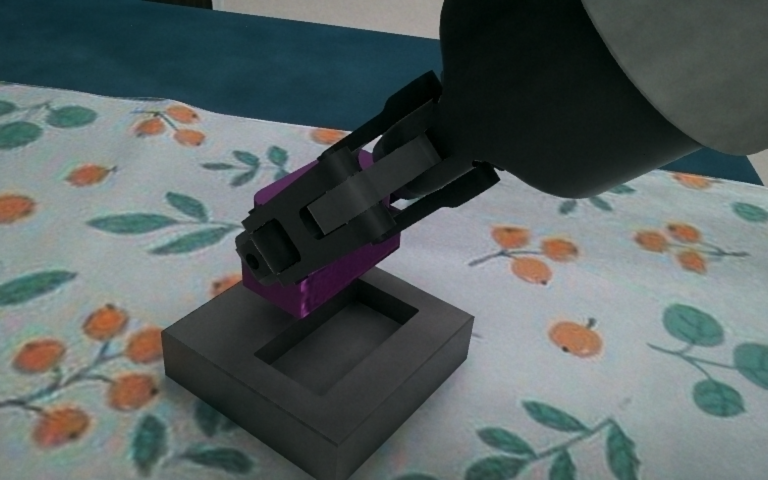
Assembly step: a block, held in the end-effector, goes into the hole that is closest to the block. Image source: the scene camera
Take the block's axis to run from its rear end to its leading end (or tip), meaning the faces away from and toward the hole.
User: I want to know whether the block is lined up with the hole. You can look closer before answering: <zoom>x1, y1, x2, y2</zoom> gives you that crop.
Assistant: <zoom>150, 140, 490, 480</zoom>
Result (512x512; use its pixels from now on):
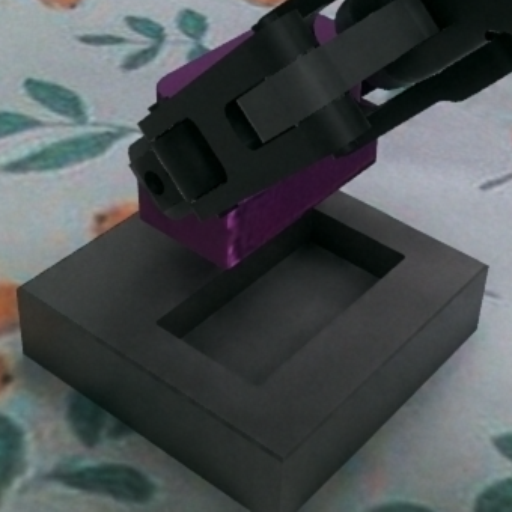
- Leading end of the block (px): (262, 188)
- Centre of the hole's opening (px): (286, 288)
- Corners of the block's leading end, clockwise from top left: (137, 218), (292, 119), (377, 161), (226, 271)
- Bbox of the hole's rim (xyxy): [153, 206, 407, 387]
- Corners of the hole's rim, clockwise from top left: (153, 322), (311, 206), (407, 256), (256, 387)
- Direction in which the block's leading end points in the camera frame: [-0.05, 0.82, 0.57]
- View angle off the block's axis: 53 degrees
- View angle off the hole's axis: 48 degrees
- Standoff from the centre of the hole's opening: 1.7 cm
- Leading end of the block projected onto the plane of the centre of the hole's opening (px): (260, 236)

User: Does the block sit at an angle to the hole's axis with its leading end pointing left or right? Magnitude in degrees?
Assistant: Right, 1 degree

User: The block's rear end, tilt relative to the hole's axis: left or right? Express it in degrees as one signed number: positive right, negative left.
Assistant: -1

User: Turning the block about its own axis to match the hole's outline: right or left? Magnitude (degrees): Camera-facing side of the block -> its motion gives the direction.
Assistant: Right, 2 degrees

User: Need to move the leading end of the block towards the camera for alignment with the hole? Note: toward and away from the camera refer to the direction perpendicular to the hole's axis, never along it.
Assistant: Yes
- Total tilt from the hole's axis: 2 degrees
